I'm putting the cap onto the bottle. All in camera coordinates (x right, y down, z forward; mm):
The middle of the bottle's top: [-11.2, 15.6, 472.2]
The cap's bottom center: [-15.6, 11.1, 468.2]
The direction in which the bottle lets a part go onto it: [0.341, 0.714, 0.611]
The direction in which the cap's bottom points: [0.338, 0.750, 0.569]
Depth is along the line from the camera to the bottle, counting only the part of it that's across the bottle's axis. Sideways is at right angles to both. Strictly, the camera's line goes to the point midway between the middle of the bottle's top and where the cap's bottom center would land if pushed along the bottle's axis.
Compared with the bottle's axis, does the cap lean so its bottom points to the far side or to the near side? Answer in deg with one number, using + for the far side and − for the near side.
-3
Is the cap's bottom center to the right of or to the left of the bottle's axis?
left
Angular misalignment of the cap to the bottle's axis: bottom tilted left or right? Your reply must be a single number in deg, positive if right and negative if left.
-1
